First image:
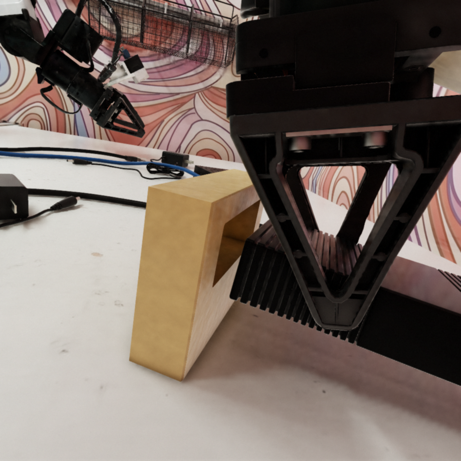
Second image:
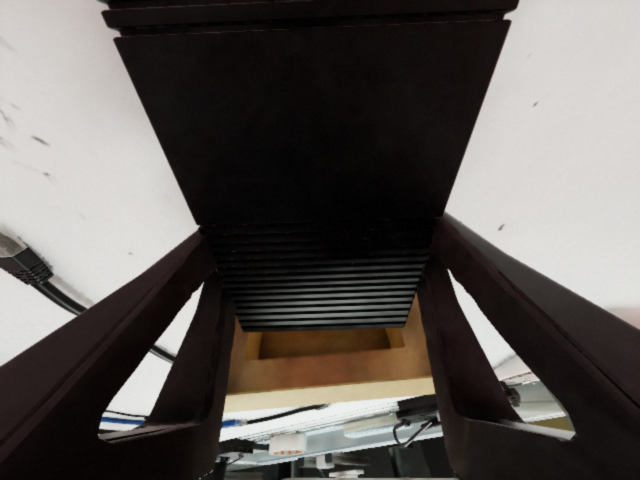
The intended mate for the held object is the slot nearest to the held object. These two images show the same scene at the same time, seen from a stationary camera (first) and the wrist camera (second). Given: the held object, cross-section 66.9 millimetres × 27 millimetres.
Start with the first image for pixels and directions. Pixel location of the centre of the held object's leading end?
[253, 248]
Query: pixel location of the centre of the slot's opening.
[240, 235]
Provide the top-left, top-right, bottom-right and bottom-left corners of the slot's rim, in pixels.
[224, 223], [260, 198], [251, 243], [212, 288]
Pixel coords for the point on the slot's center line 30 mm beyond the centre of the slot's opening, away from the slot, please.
[300, 252]
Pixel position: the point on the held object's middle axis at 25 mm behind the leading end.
[302, 265]
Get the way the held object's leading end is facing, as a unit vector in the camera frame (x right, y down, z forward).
[-0.92, -0.31, 0.23]
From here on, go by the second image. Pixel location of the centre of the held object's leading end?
[322, 304]
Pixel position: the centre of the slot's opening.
[323, 322]
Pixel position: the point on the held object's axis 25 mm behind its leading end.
[321, 264]
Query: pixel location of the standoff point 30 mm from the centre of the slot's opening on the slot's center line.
[320, 281]
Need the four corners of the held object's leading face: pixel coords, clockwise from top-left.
[256, 284], [387, 280], [405, 329], [241, 334]
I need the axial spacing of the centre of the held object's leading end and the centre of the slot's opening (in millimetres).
8.0
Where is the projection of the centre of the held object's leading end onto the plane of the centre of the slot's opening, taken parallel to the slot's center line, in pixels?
[323, 313]
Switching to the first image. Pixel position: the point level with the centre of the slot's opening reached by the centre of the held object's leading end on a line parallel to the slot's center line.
[238, 244]
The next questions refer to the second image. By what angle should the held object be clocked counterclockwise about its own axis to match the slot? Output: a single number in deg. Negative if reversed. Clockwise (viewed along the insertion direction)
+3
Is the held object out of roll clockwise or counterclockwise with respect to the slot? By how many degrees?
3° clockwise
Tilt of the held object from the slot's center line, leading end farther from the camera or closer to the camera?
closer
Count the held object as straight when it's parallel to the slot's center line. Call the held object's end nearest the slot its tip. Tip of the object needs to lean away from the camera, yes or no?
Yes
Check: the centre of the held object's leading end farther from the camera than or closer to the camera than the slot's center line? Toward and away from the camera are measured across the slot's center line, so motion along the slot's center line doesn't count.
farther
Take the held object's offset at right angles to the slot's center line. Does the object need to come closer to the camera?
Yes.
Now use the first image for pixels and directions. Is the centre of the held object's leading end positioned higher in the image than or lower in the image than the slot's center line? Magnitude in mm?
4.4 mm lower
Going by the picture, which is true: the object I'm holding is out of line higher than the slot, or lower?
lower
